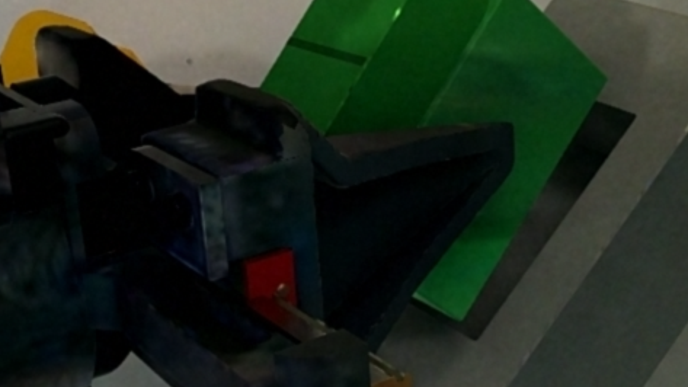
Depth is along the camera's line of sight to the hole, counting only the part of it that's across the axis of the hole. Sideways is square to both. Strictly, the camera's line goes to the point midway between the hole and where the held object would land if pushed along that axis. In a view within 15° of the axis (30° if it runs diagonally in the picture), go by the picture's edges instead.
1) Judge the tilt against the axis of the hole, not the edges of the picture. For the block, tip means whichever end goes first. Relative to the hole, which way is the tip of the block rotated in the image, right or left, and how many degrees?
Right, 10 degrees
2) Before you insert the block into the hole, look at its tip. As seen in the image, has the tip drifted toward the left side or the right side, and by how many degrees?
The right side, 10 degrees
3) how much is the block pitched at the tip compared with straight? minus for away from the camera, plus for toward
+6°
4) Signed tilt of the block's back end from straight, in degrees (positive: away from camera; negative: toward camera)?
+6°
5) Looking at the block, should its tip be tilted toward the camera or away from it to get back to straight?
away
